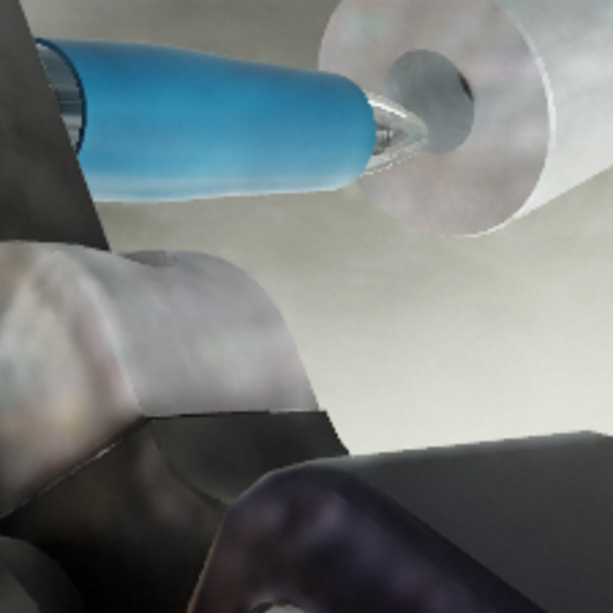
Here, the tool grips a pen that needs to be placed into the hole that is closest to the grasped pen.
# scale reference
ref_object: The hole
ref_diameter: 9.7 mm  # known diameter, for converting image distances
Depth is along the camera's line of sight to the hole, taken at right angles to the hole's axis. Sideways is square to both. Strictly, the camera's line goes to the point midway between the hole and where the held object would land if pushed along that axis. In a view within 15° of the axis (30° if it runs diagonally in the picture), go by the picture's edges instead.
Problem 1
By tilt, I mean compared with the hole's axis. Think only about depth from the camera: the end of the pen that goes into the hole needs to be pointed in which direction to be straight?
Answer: Toward the camera
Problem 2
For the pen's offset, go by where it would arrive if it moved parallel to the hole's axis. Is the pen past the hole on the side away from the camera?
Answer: Yes
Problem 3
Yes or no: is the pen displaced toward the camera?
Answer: No
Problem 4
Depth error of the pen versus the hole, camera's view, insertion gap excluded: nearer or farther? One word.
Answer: farther
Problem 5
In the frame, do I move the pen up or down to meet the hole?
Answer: up
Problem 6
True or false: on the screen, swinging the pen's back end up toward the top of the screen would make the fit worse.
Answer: True
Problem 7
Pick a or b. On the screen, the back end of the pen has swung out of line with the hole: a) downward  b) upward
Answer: b
